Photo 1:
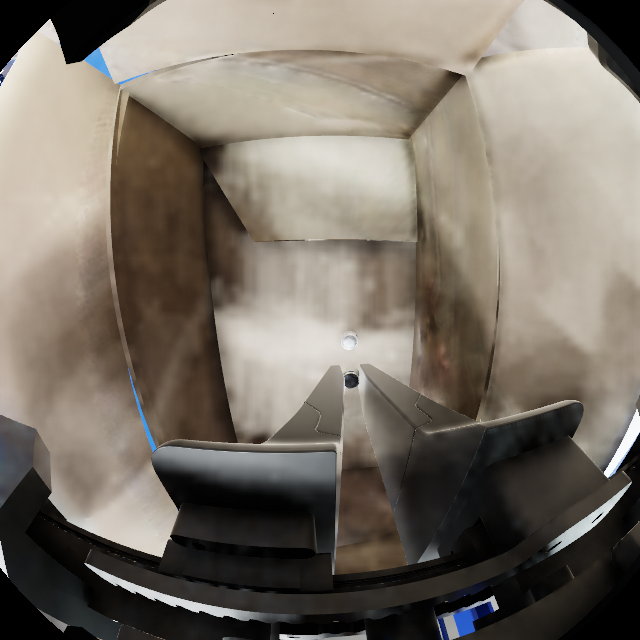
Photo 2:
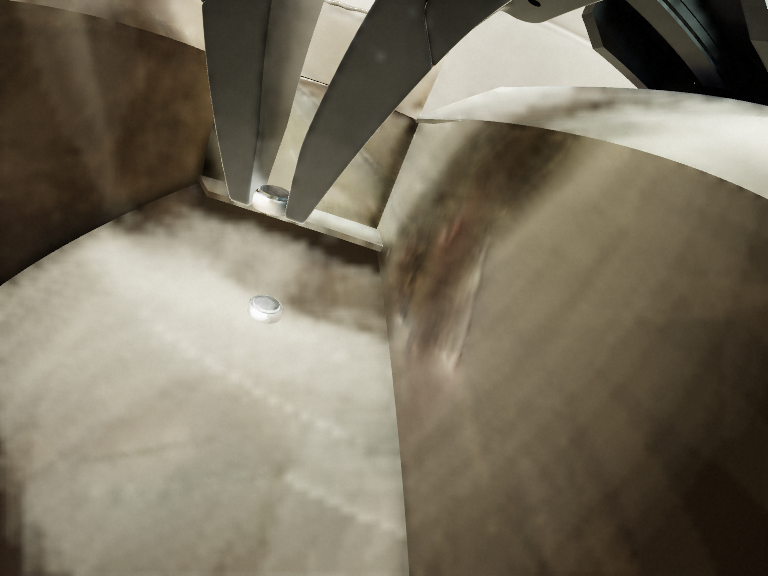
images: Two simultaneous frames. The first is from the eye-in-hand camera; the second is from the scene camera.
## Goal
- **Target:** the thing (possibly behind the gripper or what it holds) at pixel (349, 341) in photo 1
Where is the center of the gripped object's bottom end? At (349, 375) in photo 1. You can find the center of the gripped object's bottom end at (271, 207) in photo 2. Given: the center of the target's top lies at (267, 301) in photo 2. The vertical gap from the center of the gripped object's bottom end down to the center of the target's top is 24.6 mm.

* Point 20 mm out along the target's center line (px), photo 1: (355, 358)
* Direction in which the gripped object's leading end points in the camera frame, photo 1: [-0.03, -0.33, 0.94]
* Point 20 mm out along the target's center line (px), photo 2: (285, 224)
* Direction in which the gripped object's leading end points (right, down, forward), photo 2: [-0.38, 0.80, 0.46]
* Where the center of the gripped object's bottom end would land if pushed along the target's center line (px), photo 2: (249, 310)
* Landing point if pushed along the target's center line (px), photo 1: (343, 353)
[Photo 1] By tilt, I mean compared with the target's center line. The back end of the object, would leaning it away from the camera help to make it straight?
No
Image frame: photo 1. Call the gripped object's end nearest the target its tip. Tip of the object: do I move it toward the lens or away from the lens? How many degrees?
Away from the lens, 4.5°
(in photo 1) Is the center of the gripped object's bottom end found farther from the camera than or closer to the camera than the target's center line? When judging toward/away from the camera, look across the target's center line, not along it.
Farther
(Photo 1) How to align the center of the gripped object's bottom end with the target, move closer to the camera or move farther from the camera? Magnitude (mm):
Closer, 5 mm
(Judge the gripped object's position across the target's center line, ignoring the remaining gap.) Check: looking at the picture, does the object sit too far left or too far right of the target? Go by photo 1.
Too far left
